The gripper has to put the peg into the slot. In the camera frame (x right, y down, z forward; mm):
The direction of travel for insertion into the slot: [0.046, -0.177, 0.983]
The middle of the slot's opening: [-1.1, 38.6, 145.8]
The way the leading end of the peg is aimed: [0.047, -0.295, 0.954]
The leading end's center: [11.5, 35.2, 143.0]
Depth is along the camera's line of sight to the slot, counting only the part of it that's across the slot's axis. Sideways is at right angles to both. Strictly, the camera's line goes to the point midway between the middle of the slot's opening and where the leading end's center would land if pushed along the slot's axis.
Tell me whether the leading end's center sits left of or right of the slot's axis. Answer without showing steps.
right
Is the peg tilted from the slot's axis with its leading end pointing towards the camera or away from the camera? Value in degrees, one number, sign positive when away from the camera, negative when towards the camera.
-7
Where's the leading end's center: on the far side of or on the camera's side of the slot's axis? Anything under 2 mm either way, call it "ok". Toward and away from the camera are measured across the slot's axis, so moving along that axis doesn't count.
camera's side
